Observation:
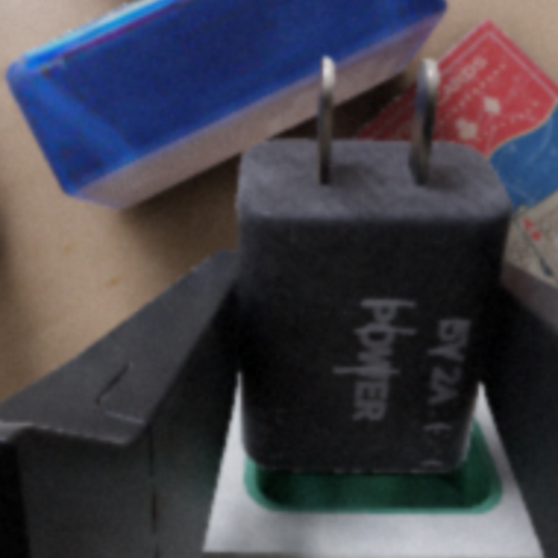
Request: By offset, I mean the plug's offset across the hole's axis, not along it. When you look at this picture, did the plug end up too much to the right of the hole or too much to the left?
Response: left

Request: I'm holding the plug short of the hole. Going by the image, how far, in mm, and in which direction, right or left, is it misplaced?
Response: 3.0 mm, left

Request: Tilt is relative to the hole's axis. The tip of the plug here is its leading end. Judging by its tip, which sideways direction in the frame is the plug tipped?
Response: Left

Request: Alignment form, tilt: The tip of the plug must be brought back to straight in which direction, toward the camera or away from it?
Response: The tip must be brought back 8.1° toward the camera.

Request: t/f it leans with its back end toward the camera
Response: true

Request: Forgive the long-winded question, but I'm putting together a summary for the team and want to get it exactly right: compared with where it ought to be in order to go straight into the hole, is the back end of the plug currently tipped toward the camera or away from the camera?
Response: Toward
